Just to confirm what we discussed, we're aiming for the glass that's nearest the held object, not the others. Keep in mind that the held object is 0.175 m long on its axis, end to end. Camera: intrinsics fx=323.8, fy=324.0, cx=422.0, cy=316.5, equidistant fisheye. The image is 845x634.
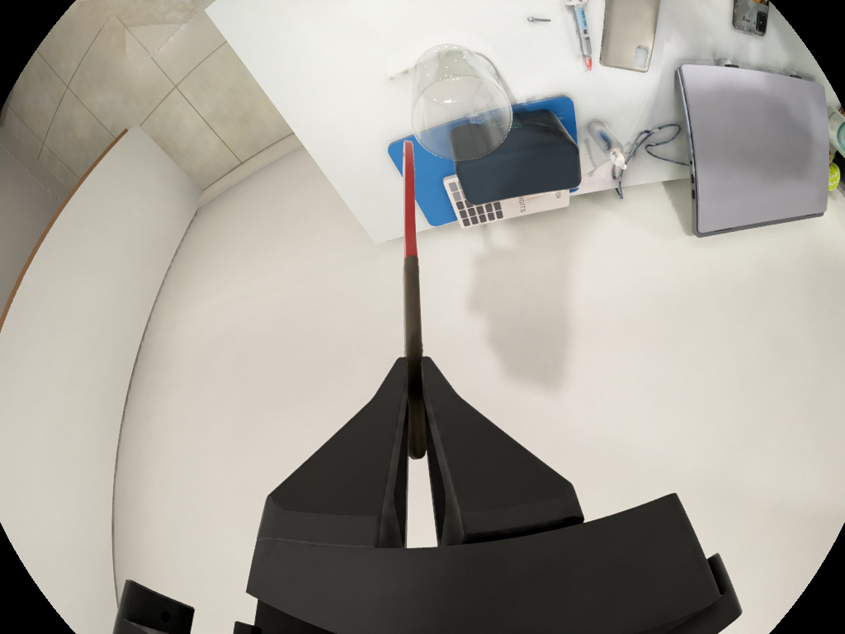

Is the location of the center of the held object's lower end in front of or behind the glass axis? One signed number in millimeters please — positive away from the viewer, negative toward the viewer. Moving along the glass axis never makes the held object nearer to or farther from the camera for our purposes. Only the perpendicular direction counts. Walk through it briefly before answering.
Leading end at (407, 142), glass at (462, 120)
Gap along the axis ≈ 64.7 mm
Pushed straight in, it lands at (408, 103)
Its miss has a component of 23.8 px toward the viewer
Scale that way ≈ 1.08 px/mm
Offset = 23.8 / 1.08 = 22.0 mm
Answer: -22.0
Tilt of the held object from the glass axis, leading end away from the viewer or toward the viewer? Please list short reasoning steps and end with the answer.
Leading end at (407, 142)
50 mm back along its center line: (408, 193)
If it were straight, that would be at (407, 190)
The difference has a component of 3.1 px away from the viewer
At about 1.5 px/mm, that's 3.1 / 1.5 = 2.1 mm
Its back end leans asin(2.1 / 50) = 2° that way, so its leading end points toward the viewer
Answer: toward
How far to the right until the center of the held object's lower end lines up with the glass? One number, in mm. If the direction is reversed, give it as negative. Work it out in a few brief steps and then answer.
Leading end at (407, 142), glass at (462, 120)
Gap along the axis ≈ 64.7 mm
Pushed straight in, it lands at (408, 103)
Its miss has a component of 50.7 px to the left
Scale that way ≈ 1.27 px/mm
Offset = 50.7 / 1.27 = 39.9 mm
Answer: 39.9
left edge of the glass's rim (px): (413, 126)
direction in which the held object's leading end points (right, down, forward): [-0.04, -0.89, 0.45]
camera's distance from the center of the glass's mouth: 27.8 cm
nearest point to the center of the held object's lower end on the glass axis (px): (473, 162)
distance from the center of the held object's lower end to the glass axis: 45.6 mm
